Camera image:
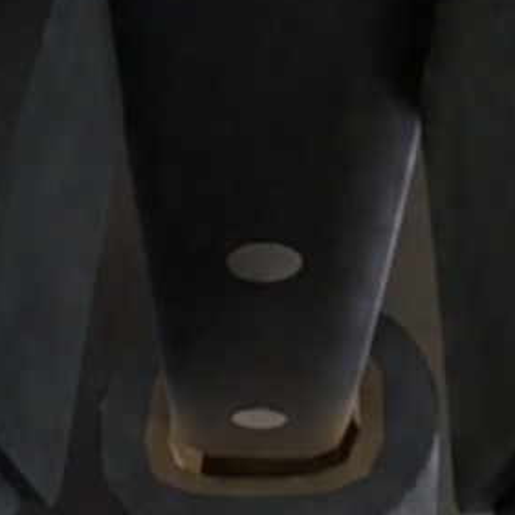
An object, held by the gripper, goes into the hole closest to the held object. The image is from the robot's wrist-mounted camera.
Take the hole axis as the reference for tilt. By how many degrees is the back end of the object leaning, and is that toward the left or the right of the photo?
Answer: 6.6°, toward the right.
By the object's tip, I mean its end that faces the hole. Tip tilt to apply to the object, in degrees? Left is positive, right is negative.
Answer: -6.6°
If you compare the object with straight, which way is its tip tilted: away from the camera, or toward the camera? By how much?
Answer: Away from the camera, 8.0 degrees
